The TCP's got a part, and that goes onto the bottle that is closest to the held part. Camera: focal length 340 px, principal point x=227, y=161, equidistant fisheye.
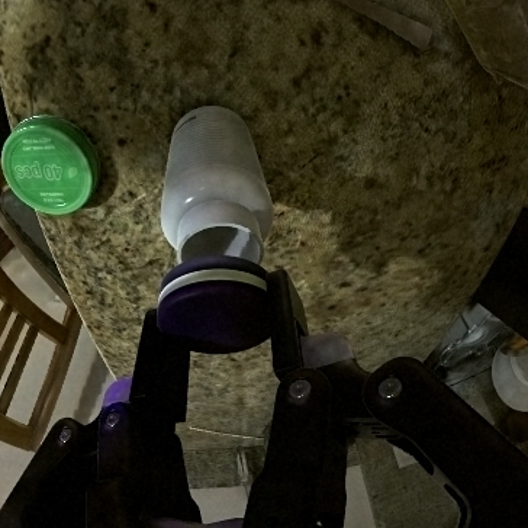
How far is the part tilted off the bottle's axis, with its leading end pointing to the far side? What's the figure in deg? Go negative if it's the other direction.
-1
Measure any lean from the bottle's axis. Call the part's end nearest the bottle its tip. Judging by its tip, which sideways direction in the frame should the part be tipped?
Left
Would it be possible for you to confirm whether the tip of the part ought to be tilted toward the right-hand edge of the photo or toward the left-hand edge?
It ought to be tilted toward the left-hand edge.
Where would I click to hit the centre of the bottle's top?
x=220, y=256
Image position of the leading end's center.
x=217, y=293
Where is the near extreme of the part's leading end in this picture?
x=214, y=254
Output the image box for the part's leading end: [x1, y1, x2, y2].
[159, 254, 275, 324]
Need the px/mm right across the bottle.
2.6
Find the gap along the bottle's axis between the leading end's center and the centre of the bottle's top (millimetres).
19.2
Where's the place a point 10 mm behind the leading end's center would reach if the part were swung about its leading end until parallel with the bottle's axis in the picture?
x=219, y=317
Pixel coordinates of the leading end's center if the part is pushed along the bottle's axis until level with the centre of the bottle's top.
x=215, y=255
